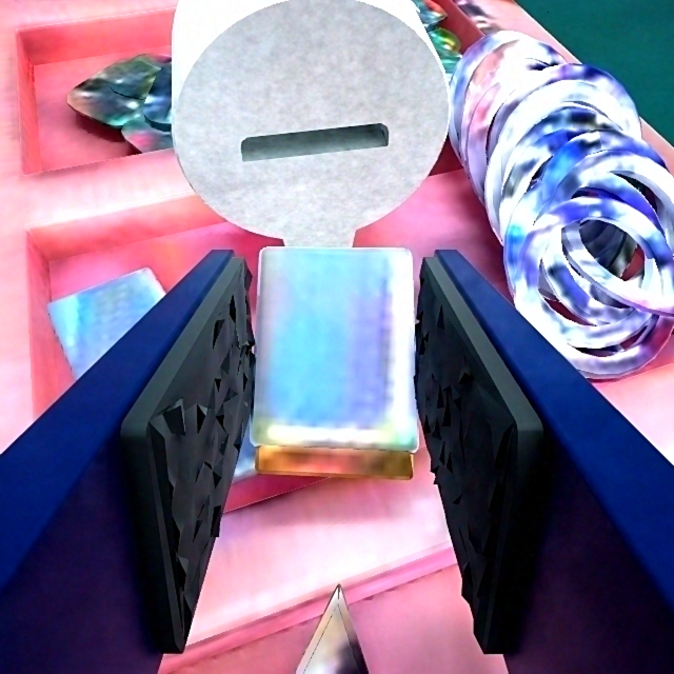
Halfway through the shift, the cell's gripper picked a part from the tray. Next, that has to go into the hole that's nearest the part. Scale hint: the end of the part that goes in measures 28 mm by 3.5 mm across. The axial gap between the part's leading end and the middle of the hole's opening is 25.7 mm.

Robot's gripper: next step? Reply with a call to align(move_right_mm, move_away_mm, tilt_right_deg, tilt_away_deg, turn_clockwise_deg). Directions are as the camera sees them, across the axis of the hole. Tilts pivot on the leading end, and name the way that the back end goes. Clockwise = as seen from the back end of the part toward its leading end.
align(0.3, -3.3, 12, -20, -5)

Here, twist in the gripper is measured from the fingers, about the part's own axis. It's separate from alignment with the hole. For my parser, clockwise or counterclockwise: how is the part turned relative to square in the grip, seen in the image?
clockwise

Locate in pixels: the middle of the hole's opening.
(315, 142)

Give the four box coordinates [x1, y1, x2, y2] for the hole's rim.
[241, 124, 389, 161]

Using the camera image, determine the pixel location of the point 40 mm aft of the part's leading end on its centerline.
(337, 474)

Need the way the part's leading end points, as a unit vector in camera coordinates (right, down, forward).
[0.00, -0.97, 0.23]

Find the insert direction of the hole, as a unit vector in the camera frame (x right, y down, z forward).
[-0.16, -0.81, 0.56]

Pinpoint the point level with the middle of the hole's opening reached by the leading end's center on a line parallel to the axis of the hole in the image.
(317, 155)

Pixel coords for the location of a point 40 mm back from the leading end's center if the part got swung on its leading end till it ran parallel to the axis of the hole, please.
(385, 451)
